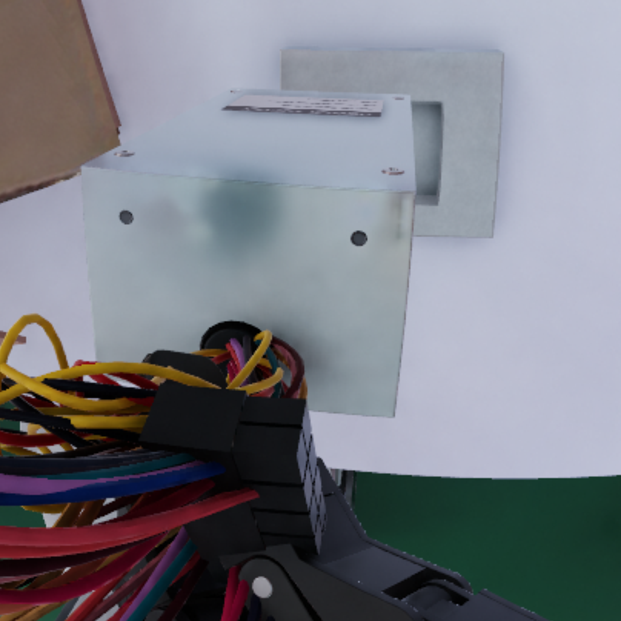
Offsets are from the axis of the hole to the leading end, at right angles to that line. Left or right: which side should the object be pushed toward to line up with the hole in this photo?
right
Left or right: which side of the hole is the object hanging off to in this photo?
left
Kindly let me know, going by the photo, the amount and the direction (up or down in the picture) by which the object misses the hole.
Up, 21.1 mm
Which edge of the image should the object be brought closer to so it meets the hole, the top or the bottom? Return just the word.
bottom
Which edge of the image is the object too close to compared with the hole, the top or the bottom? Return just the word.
top
